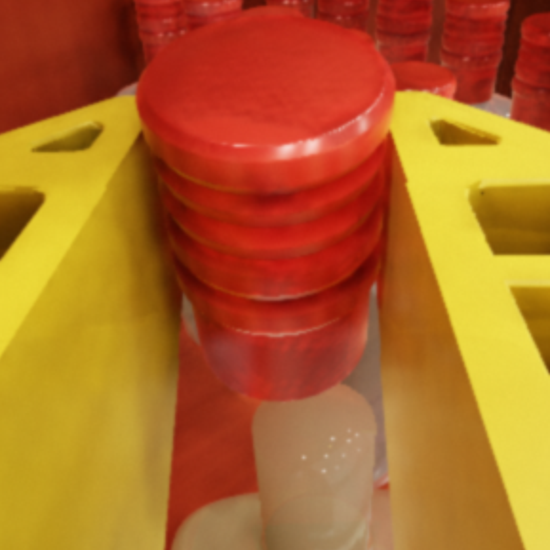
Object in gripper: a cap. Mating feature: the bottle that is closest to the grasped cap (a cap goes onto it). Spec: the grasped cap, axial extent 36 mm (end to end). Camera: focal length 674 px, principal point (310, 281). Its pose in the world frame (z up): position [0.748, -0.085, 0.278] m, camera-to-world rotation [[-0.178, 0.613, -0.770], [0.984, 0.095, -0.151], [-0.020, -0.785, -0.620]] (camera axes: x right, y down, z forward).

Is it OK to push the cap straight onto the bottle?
No. Tilt the cap's upper end 10 degrees away from the camera, pivoting on its leading end. Shift the cap 4 mm right and 3 mm away from the camera. Then slide it straight on.
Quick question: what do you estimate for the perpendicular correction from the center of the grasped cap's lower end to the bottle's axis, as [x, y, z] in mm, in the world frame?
[-3.4, 2.9, 0.0]
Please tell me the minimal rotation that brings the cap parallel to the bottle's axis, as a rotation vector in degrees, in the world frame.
[2, -10, 0]
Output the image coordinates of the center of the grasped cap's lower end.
(283, 333)
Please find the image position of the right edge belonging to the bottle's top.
(376, 421)
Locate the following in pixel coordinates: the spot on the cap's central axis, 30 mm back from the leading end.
(269, 135)
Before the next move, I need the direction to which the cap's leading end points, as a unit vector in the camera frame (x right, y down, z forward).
[0.02, 0.67, 0.74]
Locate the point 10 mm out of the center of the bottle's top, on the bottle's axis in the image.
(312, 377)
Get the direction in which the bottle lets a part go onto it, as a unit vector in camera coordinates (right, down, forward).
[0.02, 0.78, 0.62]
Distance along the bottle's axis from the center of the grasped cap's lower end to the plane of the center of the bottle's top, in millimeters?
21 mm
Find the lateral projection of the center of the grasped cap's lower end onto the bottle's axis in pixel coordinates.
(311, 317)
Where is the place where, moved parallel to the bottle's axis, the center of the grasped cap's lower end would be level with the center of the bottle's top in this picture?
(290, 439)
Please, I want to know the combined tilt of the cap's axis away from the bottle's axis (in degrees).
10 degrees
